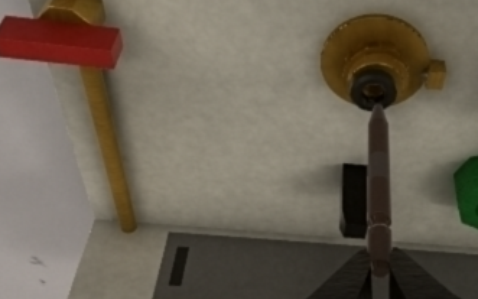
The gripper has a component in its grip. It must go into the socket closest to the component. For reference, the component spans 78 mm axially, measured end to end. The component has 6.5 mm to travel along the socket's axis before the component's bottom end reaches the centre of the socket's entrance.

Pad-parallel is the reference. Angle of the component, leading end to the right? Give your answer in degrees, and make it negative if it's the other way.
0
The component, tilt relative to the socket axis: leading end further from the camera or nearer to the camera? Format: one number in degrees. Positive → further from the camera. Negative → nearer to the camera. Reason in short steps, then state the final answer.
Leading end at [378, 107]
50 mm back along its center line: [379, 204]
If it were straight, that would be at [381, 208]
The difference has a component of 3.2 px nearer to the camera
At about 2.02 px/mm, that's 3.2 / 2.02 = 1.6 mm
Its tail end leans asin(1.6 / 50) = 2° that way, so its leading end points further from the camera
Answer: 2
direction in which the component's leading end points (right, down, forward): [-0.01, -0.75, 0.66]
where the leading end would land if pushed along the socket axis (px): [377, 96]
